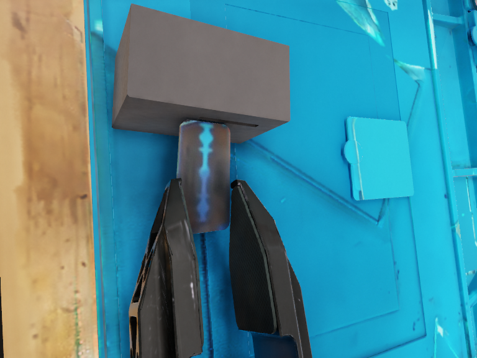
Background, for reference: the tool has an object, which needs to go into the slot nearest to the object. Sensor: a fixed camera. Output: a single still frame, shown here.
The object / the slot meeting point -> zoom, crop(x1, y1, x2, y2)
crop(100, 50, 310, 260)
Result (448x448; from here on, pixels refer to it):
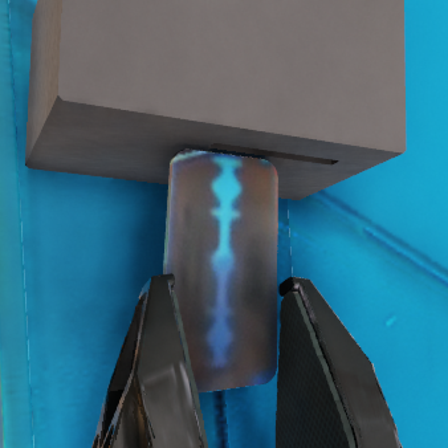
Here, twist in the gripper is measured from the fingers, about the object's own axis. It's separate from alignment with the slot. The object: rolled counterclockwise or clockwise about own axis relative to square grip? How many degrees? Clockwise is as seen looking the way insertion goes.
clockwise, 7°
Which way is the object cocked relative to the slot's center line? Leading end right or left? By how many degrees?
right, 2°
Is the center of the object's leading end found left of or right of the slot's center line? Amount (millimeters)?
left, 8.4 mm
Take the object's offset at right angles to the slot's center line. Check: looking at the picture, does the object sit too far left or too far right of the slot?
Too far left
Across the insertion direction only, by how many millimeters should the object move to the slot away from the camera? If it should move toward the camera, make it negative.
+3.0 mm
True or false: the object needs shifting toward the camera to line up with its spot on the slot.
False
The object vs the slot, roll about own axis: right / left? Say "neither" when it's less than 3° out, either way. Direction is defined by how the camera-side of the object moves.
right
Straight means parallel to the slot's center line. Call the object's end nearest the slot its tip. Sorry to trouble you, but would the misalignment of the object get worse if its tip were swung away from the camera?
No
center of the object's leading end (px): (227, 153)
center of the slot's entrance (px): (275, 154)
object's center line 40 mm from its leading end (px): (216, 387)
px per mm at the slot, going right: 5.7
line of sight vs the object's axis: 80°
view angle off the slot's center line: 74°
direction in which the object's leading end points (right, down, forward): [0.04, -1.00, 0.01]
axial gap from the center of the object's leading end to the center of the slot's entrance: 1.0 mm
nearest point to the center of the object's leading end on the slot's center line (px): (275, 159)
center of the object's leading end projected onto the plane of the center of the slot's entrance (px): (227, 148)
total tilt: 7°
